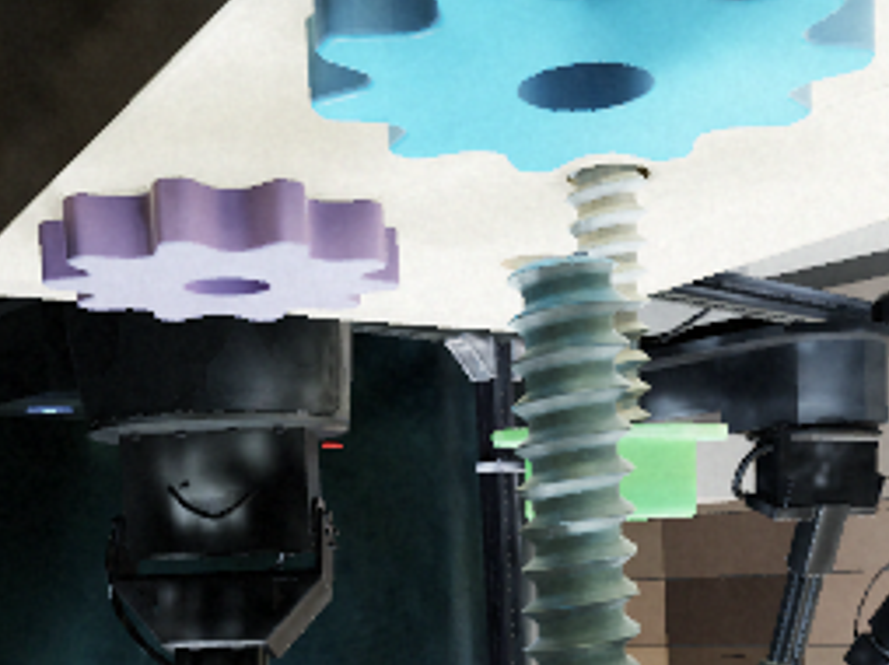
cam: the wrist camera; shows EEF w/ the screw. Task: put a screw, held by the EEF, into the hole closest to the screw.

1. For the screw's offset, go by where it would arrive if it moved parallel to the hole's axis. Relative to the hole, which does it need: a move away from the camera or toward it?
away
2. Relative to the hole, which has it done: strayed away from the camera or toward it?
toward
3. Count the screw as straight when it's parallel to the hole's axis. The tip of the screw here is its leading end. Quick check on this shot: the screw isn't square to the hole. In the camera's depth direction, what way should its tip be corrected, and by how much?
Away from the camera, 3.5°
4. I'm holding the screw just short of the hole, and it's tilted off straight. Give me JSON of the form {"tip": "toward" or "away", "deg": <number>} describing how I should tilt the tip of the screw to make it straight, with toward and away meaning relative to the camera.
{"tip": "away", "deg": 3.5}
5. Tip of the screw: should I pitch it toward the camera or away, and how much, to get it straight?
Away, 3.5°
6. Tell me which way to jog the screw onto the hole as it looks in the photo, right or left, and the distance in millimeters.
Right, 3 millimeters
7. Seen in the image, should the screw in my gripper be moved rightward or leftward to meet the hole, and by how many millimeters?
Rightward, 3 mm
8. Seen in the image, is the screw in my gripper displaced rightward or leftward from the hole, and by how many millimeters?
Leftward, 3 mm
